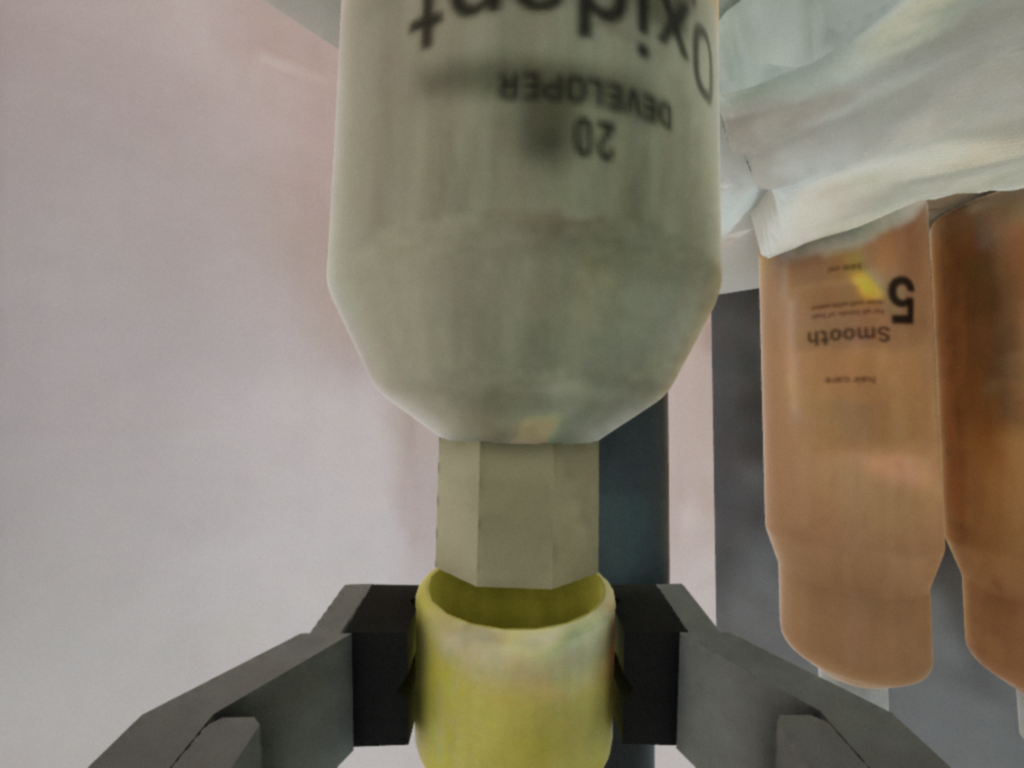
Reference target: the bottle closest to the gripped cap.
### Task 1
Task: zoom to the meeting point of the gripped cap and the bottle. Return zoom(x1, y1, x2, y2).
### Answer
zoom(380, 490, 650, 760)
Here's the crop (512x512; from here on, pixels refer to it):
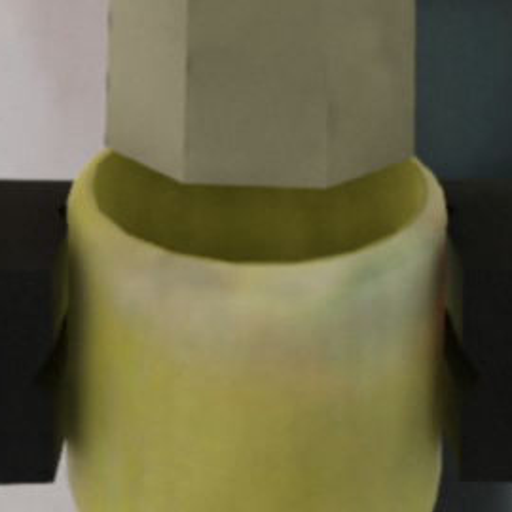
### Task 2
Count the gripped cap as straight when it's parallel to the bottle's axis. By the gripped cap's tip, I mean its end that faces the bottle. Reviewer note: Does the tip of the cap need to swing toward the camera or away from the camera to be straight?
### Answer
The tip needs to swing 4° away from the camera.
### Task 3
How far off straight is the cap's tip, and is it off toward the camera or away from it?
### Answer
4°, toward the camera
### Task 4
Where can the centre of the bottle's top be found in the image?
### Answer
(260, 131)
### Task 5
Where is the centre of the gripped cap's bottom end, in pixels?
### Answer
(256, 174)
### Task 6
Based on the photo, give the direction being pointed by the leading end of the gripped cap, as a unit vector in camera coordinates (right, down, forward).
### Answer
[0.01, -1.00, 0.00]
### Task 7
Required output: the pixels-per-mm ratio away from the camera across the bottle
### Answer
3.5
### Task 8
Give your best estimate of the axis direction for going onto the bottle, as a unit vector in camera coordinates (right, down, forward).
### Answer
[0.02, -1.00, 0.07]
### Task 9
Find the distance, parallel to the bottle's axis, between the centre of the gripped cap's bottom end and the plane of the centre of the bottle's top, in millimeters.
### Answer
3.8 mm
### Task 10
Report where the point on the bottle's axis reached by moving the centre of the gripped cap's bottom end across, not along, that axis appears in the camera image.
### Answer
(260, 174)
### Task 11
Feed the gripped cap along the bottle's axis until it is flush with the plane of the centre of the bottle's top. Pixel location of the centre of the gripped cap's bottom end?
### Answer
(257, 132)
